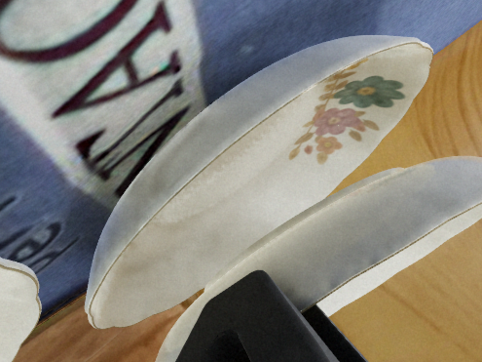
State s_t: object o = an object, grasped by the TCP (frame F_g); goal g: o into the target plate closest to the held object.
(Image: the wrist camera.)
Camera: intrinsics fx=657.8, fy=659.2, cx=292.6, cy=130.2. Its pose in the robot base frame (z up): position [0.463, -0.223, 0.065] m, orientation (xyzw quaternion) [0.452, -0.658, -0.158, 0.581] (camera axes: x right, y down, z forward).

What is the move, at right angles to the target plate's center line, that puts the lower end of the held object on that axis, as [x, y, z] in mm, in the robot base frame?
[0.6, 0.4, 0.0]

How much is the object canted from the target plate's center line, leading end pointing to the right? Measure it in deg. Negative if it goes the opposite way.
8

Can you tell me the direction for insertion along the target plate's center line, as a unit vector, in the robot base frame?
[0.00, 0.00, -1.00]

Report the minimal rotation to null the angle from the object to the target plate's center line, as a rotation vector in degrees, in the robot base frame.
[8, 2, 0]

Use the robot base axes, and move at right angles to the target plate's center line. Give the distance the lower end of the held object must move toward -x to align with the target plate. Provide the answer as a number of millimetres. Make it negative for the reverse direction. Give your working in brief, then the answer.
Move to the right ≈ -0.2 mm, along [0.25, -0.97, 0.00]
Move away from the viewer ≈ -0.7 mm, along [-0.97, -0.25, 0.00]
x: -0.2 × 0.25 + -0.7 × -0.97 = 0.6 mm
So: -0.6

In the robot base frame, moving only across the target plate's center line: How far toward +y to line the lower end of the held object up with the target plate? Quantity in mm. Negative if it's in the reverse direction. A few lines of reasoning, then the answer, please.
Move to the right ≈ -0.2 mm, along [0.25, -0.97, 0.00]
Move away from the viewer ≈ -0.7 mm, along [-0.97, -0.25, 0.00]
y: -0.2 × -0.97 + -0.7 × -0.25 = 0.4 mm
So: 0.4
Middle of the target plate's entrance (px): [274, 192]
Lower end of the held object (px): [307, 232]
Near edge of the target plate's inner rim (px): [234, 143]
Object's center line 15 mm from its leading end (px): [336, 281]
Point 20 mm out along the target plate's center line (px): [320, 250]
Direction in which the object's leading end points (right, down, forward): [-0.51, -0.81, 0.29]
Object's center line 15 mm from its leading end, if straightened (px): [343, 277]
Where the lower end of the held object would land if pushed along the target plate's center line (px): [275, 192]
